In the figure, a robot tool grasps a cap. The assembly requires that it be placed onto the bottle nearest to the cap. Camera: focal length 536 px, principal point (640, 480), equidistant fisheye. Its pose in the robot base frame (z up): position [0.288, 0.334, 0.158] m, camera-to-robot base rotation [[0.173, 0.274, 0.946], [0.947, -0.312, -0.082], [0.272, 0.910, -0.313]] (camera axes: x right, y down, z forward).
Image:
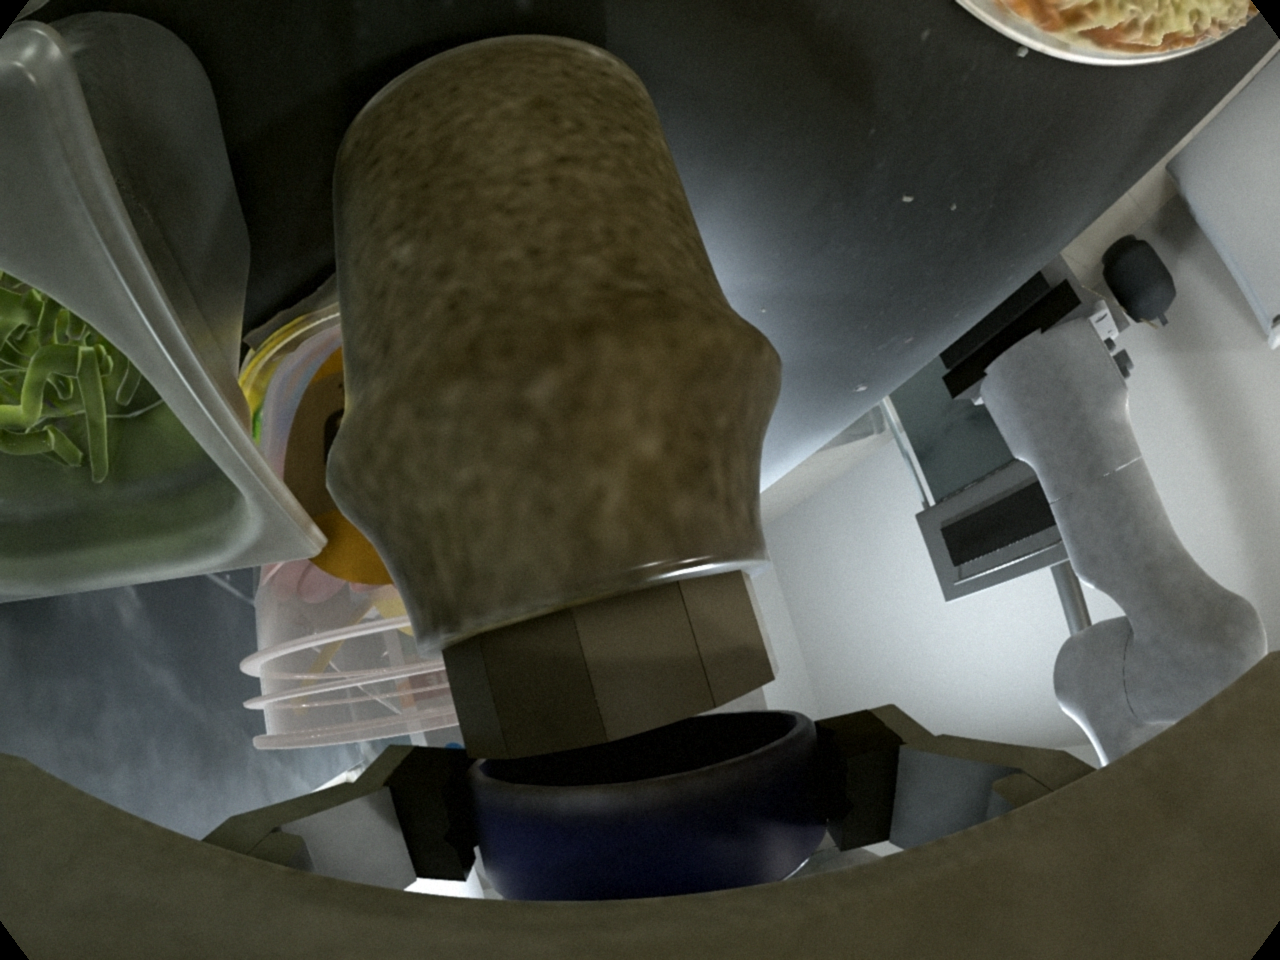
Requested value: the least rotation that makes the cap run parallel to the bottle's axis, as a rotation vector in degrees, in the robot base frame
[-7, 1, 0]
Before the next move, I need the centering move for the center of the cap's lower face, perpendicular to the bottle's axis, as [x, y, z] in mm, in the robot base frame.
[-3.5, 0.2, 0.0]
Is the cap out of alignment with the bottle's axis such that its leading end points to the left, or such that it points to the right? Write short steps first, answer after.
Leading end at (638, 744)
20 mm back along its center line: (657, 852)
If it were straight, that would be at (671, 850)
The difference has a component of 14.4 px to the left
At about 5.99 px/mm, that's 14.4 / 5.99 = 2.4 mm
Its back end leans asin(2.4 / 20) = 7° that way, so its leading end points to the right
So: Right
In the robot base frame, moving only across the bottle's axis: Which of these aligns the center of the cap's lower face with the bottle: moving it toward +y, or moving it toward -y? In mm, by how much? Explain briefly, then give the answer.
Move to the right ≈ -0.7 mm, along [0.23, 0.97, 0.00]
Move further from the camera ≈ -3.5 mm, along [0.97, -0.23, 0.00]
y: -0.7 × 0.97 + -3.5 × -0.23 = 0.1 mm
So: +y, 0.1 mm
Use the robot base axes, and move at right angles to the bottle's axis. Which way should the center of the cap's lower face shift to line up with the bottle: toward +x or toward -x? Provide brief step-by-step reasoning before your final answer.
Move to the right ≈ -0.7 mm, along [0.23, 0.97, 0.00]
Move further from the camera ≈ -3.5 mm, along [0.97, -0.23, 0.00]
x: -0.7 × 0.23 + -3.5 × 0.97 = -3.6 mm
So: -x
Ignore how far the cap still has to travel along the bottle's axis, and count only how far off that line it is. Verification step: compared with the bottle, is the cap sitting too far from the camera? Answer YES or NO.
YES
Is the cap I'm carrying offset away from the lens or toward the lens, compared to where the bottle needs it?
It's offset away from the lens.
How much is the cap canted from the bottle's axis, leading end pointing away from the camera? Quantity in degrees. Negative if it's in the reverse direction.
-1
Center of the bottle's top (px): (625, 715)
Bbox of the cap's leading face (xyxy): [464, 708, 813, 791]
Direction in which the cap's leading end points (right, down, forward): [-0.15, -0.94, 0.31]
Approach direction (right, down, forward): [-0.27, -0.91, 0.31]
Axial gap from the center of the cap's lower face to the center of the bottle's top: 5.7 mm
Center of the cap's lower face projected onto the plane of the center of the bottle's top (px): (629, 712)
